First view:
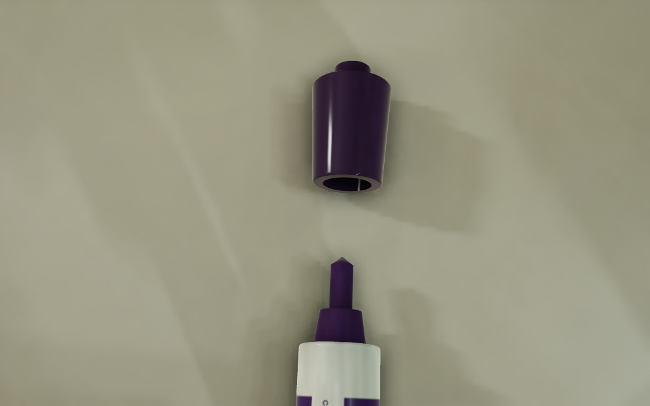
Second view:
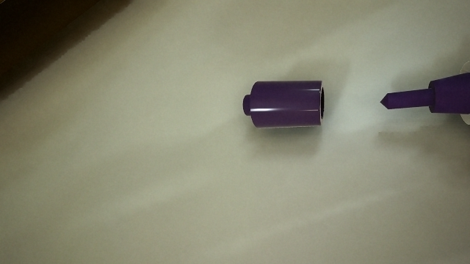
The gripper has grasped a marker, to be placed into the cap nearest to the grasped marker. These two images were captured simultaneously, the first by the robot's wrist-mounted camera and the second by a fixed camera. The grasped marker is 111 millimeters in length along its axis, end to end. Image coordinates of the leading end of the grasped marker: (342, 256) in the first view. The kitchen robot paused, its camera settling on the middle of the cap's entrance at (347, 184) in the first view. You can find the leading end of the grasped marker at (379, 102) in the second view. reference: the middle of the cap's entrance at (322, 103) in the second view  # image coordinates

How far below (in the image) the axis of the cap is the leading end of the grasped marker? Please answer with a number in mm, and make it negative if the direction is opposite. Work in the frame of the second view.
+0.1
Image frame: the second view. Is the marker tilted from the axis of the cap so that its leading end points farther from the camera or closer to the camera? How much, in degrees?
farther, 4°
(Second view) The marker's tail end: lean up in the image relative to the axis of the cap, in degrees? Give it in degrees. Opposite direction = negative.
+5
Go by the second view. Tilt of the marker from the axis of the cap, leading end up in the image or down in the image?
down
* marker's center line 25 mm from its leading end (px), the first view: (338, 375)
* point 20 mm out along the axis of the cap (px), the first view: (342, 271)
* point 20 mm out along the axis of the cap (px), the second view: (392, 101)
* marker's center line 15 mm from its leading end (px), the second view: (446, 95)
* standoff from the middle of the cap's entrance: 16.7 mm
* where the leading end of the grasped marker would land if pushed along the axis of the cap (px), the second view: (322, 103)
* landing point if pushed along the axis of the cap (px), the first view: (345, 184)
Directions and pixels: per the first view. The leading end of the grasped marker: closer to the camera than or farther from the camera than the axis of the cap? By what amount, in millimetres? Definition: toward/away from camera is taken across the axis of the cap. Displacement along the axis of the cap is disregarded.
closer, 0.2 mm
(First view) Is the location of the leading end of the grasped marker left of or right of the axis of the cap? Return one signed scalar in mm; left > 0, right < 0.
+0.3
